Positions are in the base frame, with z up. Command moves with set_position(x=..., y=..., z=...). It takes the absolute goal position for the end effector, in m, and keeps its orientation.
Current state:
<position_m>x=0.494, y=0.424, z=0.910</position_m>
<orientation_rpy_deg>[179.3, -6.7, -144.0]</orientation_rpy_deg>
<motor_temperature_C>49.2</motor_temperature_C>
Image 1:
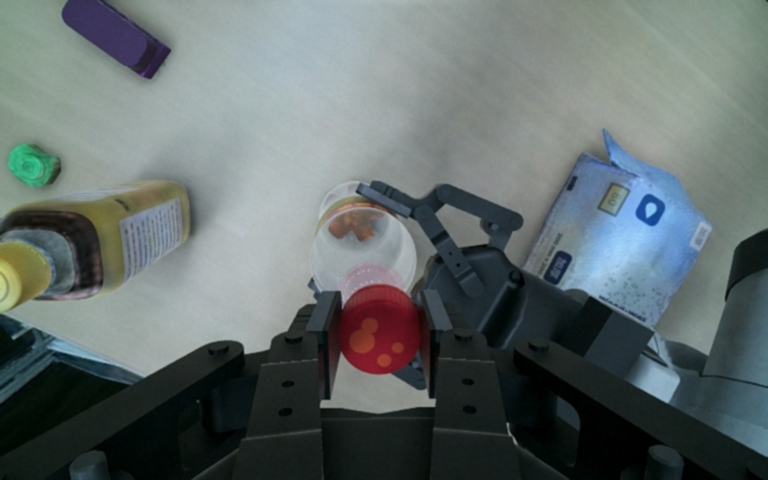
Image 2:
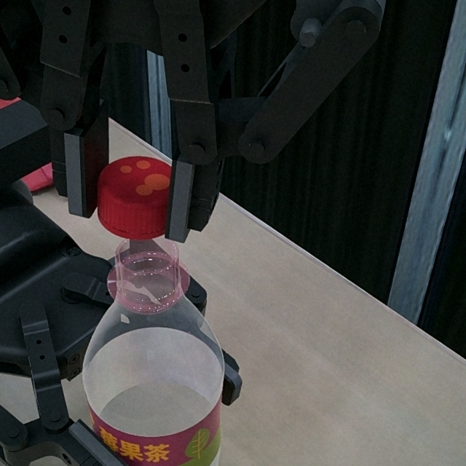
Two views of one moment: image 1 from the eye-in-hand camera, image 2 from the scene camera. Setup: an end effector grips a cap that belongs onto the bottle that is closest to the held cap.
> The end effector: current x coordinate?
0.494
